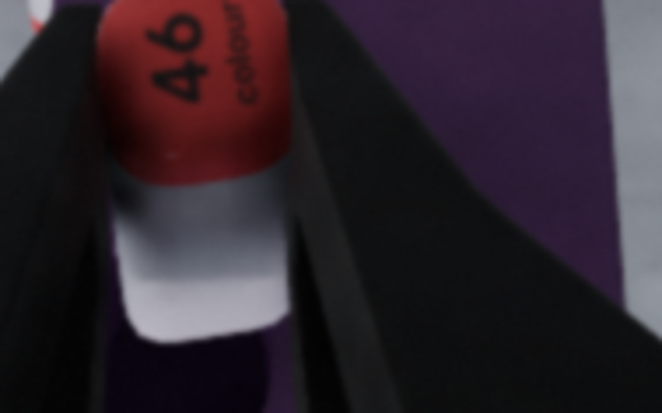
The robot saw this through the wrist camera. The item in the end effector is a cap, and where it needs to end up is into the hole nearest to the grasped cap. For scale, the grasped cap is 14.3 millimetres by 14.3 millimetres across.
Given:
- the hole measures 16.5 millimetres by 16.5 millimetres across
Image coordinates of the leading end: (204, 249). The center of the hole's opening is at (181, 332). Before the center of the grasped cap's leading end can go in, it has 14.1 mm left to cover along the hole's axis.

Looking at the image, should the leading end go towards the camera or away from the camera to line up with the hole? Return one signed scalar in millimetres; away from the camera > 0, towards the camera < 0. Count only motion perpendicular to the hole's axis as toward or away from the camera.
-2.5
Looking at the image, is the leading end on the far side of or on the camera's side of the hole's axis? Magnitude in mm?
2.5 mm to the far side
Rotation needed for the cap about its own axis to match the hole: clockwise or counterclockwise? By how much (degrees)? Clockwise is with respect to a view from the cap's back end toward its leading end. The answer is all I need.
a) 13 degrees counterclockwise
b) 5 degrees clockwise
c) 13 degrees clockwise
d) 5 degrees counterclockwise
c
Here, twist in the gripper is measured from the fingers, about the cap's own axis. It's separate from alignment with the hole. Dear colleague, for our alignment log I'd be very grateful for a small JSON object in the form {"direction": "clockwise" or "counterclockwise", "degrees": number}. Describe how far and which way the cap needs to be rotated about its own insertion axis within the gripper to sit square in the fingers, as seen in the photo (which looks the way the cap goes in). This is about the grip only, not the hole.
{"direction": "clockwise", "degrees": 7}
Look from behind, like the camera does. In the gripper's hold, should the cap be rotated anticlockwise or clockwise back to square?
It should be rotated clockwise by 7 degrees.
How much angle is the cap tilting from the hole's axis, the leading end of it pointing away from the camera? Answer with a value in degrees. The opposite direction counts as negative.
+1
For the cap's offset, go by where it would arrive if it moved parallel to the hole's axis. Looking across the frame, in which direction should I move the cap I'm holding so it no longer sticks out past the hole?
To the left.
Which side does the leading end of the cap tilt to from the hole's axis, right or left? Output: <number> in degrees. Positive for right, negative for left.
+1
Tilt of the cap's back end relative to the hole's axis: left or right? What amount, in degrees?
1 degree left
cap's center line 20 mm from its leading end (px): (200, 158)
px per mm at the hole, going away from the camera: 11.5
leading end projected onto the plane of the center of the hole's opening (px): (204, 302)
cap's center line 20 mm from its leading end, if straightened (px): (203, 155)
